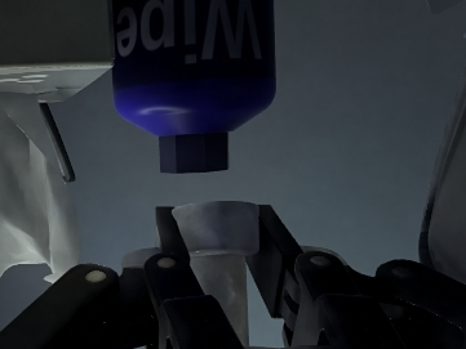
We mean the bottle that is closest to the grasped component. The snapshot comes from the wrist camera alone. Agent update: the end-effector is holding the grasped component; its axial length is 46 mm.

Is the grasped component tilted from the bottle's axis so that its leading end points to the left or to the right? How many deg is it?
1.1° left
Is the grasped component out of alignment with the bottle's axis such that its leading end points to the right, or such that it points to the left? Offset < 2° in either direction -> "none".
none
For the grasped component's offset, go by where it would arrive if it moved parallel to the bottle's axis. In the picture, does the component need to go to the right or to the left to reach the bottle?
It needs to go to the left.
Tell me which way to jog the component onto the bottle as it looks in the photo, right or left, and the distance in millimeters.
Left, 6 millimeters
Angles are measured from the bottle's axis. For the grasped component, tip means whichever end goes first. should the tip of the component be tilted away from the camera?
no
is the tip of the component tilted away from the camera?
yes
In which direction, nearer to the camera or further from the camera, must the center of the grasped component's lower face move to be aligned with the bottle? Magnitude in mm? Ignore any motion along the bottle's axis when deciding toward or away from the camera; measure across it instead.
Hard to tell from this view: somewhere between 13 mm nearer and 10 mm further. A closer look or another angle would help.
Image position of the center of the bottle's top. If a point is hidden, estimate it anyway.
(195, 170)
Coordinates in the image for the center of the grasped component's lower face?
(214, 209)
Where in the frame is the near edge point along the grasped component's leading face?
(214, 200)
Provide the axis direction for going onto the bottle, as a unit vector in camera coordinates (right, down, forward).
[-0.06, -0.98, -0.21]
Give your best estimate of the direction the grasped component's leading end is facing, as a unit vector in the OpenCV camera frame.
[-0.02, -0.99, 0.12]
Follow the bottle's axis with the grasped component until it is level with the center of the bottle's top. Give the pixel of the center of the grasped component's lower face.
(213, 169)
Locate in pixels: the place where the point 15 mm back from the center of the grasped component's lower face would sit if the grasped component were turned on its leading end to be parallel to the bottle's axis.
(215, 252)
